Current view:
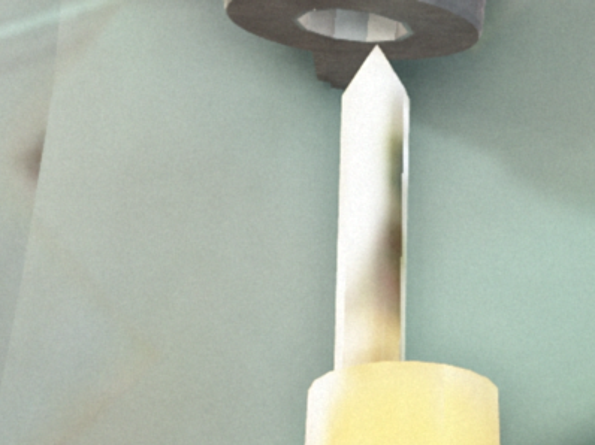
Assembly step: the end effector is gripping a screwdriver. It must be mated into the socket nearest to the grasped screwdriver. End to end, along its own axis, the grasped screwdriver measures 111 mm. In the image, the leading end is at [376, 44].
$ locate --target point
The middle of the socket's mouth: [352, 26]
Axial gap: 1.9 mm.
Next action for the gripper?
Tilt the screwdriver's rear end 3.7° left and 18.3° to the far side, pivoting on its leading end. Shift the screwdriver 2.2 mm left and 2.2 mm to the far side. Then guide it straight in.

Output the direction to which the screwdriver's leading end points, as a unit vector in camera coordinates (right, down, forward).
[0.02, -0.98, 0.22]

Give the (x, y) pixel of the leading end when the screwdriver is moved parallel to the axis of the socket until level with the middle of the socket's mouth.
[379, 21]
